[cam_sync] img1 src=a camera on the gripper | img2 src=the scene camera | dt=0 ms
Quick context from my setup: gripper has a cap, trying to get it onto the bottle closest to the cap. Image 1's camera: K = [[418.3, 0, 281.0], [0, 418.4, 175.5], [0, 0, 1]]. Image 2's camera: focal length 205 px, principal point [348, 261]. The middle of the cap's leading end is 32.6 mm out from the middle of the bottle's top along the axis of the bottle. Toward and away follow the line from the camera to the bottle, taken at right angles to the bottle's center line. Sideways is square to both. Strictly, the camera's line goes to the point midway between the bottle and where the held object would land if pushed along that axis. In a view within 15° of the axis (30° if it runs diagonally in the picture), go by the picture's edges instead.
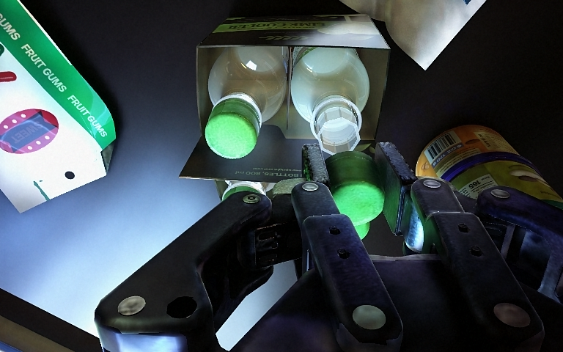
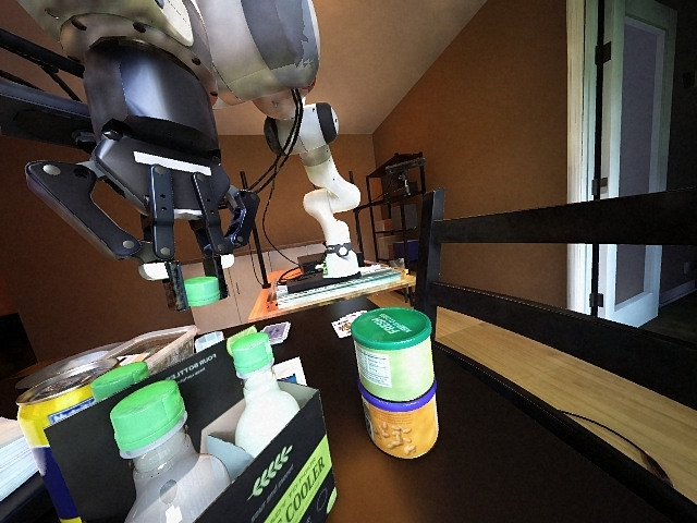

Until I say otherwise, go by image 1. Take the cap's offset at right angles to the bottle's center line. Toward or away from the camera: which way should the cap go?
Toward the camera

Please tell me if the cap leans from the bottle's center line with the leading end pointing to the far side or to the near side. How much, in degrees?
10° to the near side

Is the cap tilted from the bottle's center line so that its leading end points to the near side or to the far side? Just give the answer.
near side

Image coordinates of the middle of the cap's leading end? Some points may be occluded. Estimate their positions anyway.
[347, 175]

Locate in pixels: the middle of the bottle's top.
[338, 137]

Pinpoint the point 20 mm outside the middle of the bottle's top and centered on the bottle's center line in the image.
[342, 157]

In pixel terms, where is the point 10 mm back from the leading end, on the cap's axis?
[350, 191]

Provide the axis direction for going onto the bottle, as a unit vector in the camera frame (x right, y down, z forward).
[0.04, -0.51, 0.86]

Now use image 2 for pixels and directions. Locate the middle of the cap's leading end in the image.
[201, 300]

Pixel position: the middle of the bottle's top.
[208, 337]

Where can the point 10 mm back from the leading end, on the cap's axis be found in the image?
[200, 288]

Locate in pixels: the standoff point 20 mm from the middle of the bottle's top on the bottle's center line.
[203, 315]

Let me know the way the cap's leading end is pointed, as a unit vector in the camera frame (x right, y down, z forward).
[-0.02, 0.98, 0.18]

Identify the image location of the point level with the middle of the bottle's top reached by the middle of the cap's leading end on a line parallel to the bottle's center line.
[211, 337]

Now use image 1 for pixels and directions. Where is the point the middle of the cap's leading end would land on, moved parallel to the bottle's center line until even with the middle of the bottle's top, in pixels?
[340, 140]
